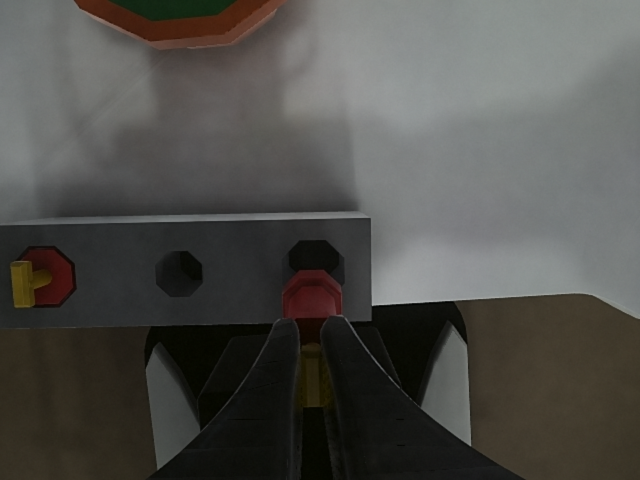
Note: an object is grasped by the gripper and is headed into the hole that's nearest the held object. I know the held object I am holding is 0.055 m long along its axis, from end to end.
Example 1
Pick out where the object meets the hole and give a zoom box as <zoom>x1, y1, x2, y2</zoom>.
<zoom>160, 150, 420, 410</zoom>
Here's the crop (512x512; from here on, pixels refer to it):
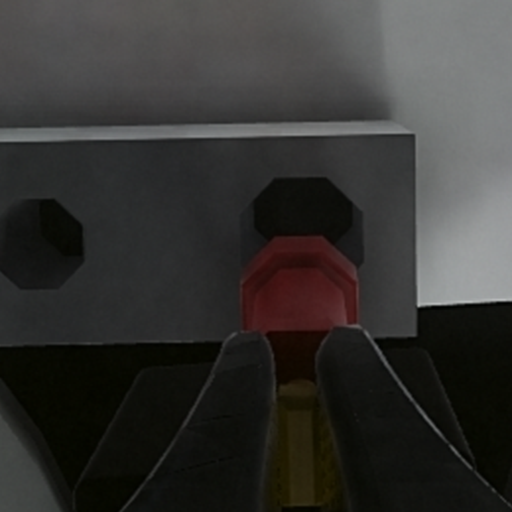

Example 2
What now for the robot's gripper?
Tilt the object's back end 8° toward the top of the picture, pivoting on its leading end. Move the object 7.8 mm toward the top of the picture. Then push it straight in.
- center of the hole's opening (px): x=301, y=238
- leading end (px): x=299, y=287
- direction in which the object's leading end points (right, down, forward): [-0.02, -0.25, 0.97]
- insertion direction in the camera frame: [-0.01, -0.11, 0.99]

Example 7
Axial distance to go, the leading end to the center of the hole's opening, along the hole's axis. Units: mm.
Can't tell exactly when looking along the axis: roughly 0 to 10 mm. A look from the side would settle it.
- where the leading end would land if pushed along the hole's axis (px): x=299, y=282
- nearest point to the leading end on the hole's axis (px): x=301, y=242
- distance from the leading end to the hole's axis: 7.8 mm
